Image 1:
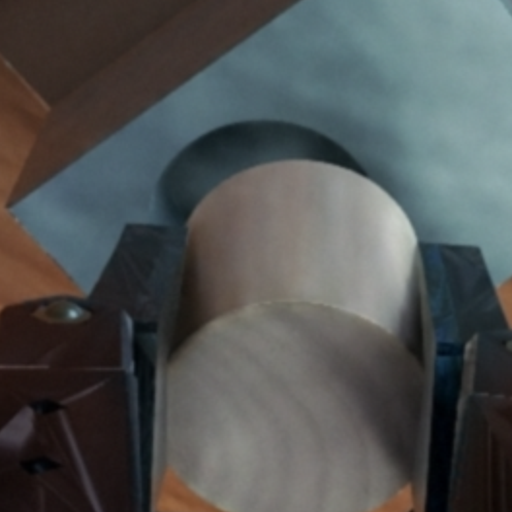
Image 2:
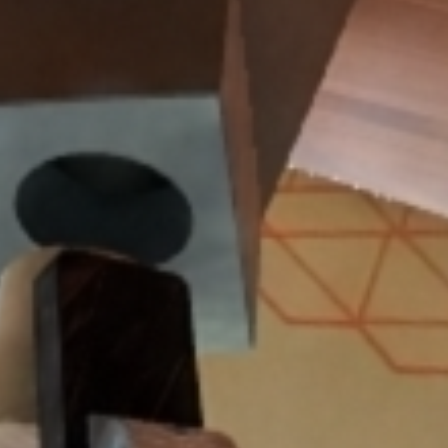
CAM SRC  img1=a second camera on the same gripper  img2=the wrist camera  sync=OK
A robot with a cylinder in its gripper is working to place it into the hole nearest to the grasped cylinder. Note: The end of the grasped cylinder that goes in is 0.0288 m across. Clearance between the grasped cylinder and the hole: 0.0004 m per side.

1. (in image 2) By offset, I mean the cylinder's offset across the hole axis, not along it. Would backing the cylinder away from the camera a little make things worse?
Yes
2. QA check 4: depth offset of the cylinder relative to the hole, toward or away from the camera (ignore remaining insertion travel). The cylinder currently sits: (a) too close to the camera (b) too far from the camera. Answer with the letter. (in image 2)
b
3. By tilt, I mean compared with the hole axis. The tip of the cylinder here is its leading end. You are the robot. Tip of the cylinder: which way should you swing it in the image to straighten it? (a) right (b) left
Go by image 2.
b
